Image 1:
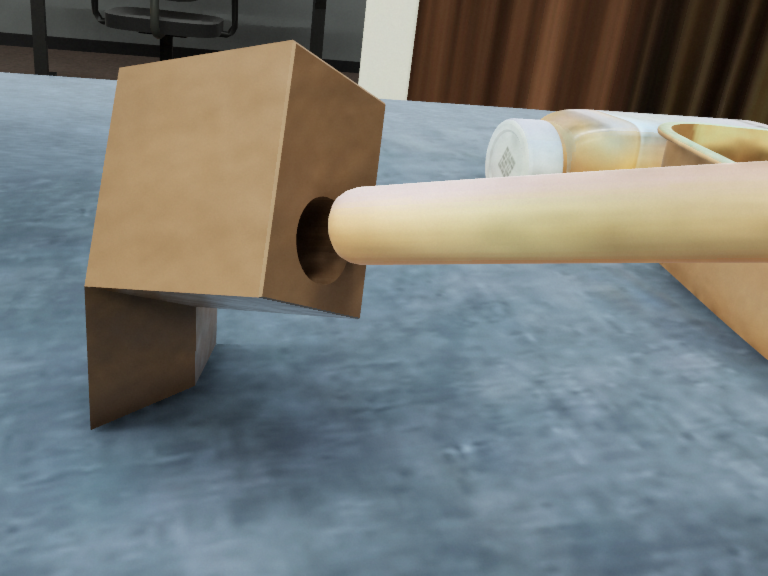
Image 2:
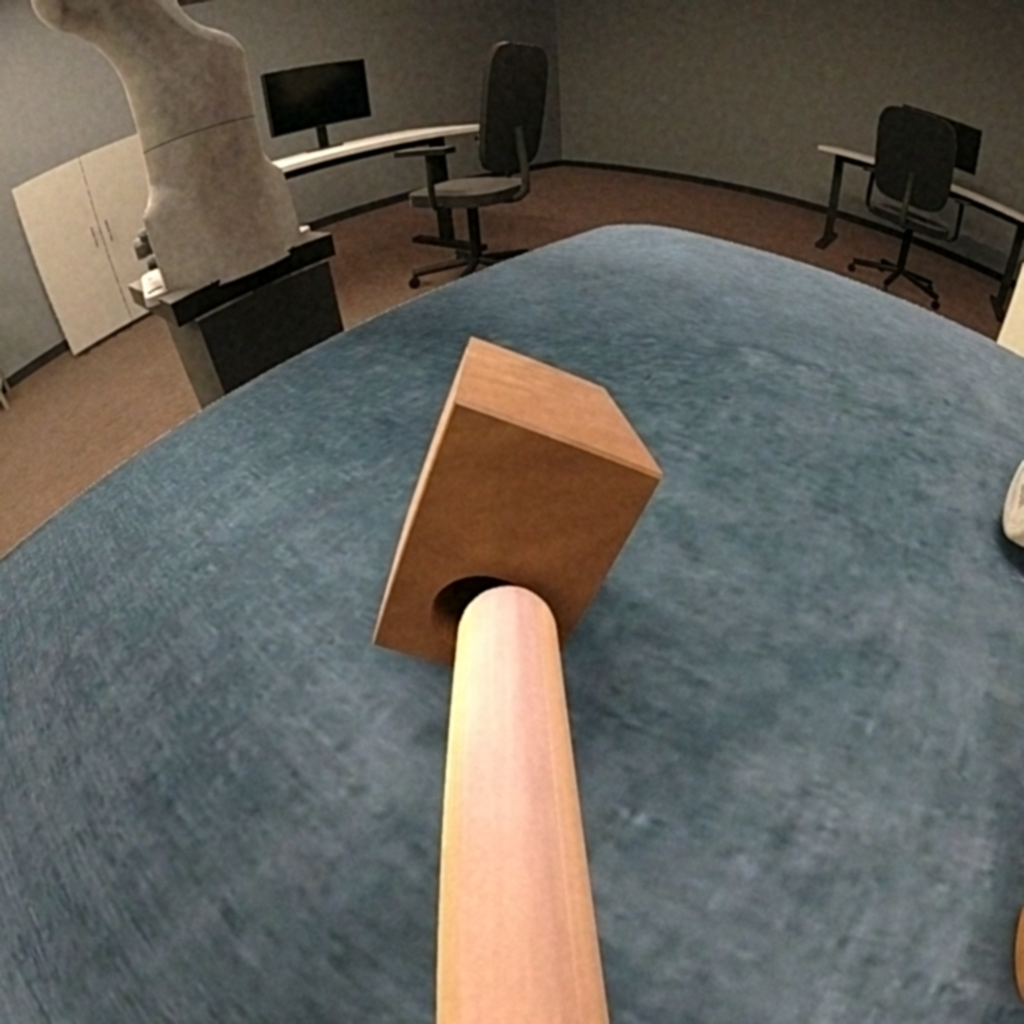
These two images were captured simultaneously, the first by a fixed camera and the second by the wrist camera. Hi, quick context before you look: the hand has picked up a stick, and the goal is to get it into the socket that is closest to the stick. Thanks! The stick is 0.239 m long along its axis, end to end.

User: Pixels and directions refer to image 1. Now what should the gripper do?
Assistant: Shift the stick 0.28 cm down in the image and 0.36 cm toward the camera. Then slide it straight in.
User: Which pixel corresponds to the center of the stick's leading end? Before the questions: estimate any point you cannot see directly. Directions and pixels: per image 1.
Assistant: (341, 226)
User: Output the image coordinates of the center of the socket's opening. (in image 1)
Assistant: (324, 240)
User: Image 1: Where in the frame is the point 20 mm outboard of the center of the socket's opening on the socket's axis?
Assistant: (413, 242)
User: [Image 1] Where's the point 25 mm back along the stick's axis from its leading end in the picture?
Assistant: (455, 223)
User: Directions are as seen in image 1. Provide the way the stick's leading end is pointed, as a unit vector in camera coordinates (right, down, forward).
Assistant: [-0.85, -0.02, 0.52]
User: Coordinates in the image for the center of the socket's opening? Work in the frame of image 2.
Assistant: (482, 617)
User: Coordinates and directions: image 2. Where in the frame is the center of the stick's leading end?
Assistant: (506, 613)
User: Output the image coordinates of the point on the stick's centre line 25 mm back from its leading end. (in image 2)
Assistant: (513, 733)
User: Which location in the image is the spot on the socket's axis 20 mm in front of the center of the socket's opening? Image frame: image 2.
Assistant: (480, 709)
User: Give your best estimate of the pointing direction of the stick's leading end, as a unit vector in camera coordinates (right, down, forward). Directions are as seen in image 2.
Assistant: [-0.04, -0.46, 0.89]
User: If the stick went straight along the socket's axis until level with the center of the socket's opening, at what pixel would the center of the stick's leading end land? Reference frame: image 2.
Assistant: (506, 607)
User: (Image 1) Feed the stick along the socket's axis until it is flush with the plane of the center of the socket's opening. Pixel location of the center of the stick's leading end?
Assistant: (335, 226)
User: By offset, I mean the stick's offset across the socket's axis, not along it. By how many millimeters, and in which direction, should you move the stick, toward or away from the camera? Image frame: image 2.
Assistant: 2.2 mm away from the camera
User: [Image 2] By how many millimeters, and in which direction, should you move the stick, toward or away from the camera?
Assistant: 2.2 mm away from the camera
